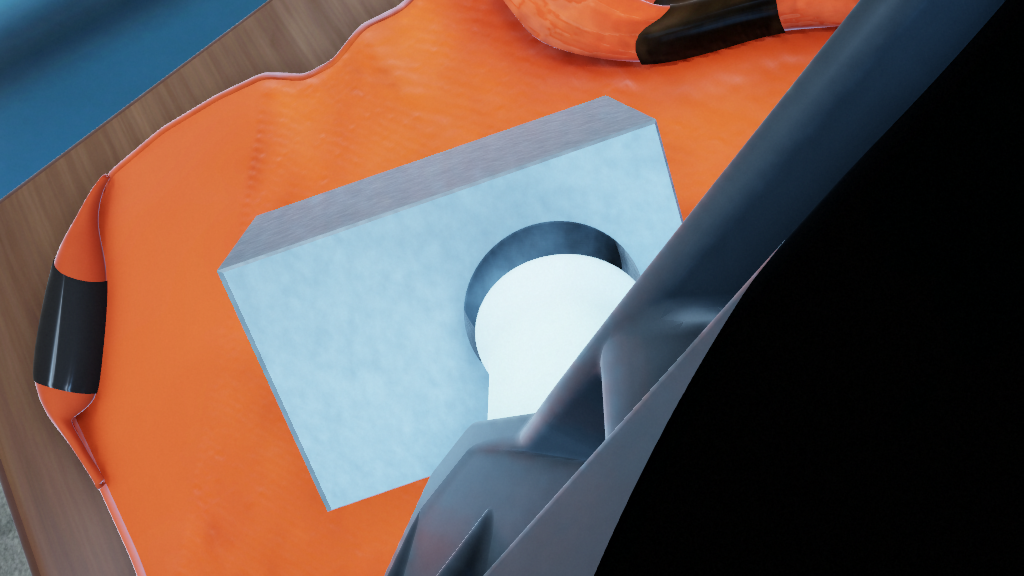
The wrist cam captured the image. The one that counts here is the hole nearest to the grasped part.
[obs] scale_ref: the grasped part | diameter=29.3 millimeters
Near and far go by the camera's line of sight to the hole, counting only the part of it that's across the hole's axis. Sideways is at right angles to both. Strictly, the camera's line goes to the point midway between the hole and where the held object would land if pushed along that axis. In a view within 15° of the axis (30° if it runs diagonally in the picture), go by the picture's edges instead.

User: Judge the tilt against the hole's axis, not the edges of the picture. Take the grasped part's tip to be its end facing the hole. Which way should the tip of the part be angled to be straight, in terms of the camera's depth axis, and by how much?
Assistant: Away from the camera, 10°
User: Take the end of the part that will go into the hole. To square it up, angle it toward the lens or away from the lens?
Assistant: Away from the lens
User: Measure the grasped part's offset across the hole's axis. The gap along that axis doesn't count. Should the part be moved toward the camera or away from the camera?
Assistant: toward the camera
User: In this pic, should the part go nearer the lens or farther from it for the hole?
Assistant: Nearer
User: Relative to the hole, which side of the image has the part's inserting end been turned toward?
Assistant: Right
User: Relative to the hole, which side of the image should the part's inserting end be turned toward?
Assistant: Left
